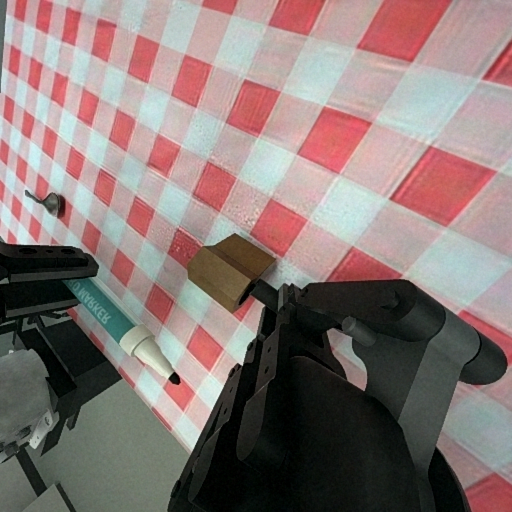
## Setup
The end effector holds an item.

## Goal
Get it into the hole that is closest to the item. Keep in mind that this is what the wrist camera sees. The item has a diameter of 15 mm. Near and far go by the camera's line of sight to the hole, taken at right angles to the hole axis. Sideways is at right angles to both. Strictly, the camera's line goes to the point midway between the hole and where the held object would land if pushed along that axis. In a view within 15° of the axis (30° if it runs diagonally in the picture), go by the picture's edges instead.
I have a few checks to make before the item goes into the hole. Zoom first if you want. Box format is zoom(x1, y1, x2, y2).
zoom(200, 250, 300, 350)
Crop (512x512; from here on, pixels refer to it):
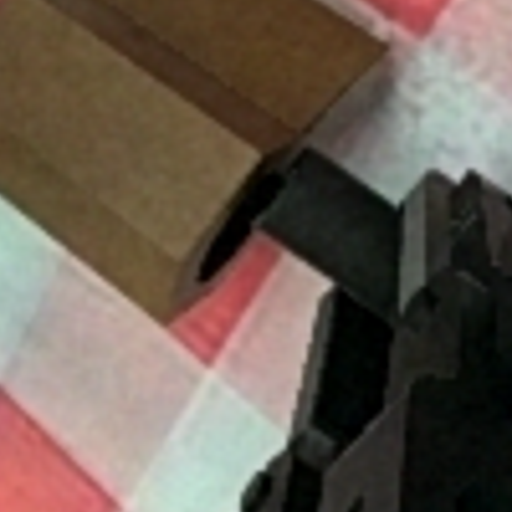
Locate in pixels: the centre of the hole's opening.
(239, 227)
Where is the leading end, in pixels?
(281, 184)
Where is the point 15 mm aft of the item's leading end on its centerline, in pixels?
(364, 243)
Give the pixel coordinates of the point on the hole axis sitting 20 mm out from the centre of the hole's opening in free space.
(347, 307)
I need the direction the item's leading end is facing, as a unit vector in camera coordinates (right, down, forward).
[-0.82, -0.58, 0.01]
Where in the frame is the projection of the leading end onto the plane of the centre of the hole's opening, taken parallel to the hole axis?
(268, 175)
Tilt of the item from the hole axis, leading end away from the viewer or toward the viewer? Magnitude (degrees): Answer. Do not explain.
toward, 16°
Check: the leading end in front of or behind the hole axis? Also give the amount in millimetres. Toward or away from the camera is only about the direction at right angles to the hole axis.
Can't tell exactly from this view: probably between 18 mm in front and 2 mm in front. A closer look or another angle would help.
